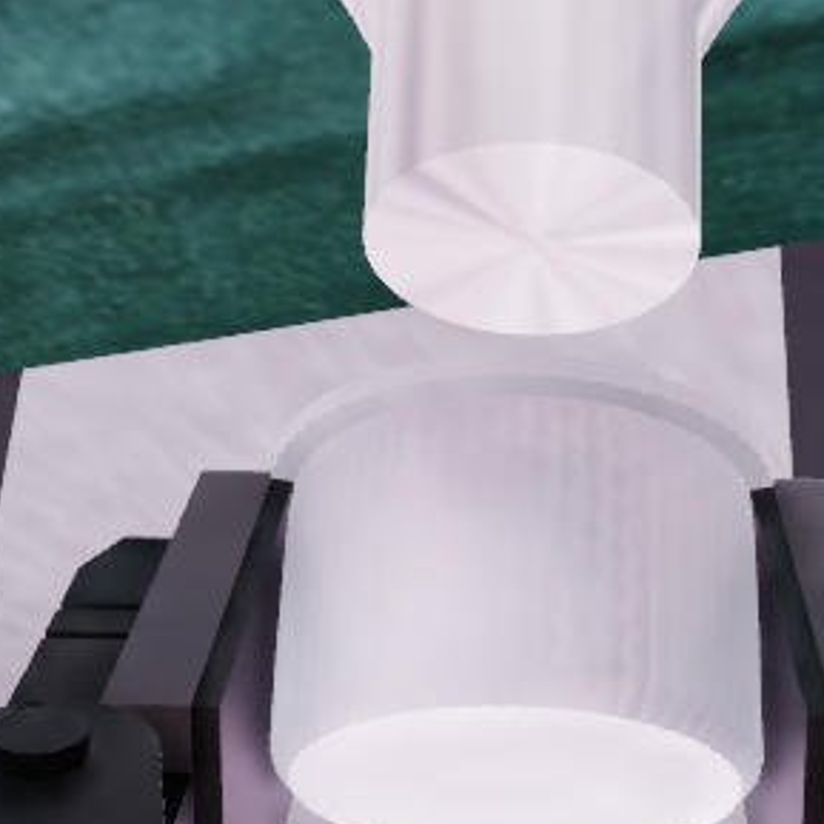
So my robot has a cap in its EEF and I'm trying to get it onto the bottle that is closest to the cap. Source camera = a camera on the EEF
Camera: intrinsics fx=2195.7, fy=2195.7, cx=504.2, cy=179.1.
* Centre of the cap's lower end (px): [522, 477]
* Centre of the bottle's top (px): [531, 246]
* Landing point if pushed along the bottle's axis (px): [529, 210]

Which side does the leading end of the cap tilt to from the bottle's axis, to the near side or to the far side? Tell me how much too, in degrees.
1 deg to the near side

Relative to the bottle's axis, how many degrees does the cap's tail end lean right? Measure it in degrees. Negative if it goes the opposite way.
0

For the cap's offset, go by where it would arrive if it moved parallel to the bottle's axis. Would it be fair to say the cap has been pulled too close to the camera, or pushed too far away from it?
pulled

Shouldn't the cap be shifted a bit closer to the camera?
No
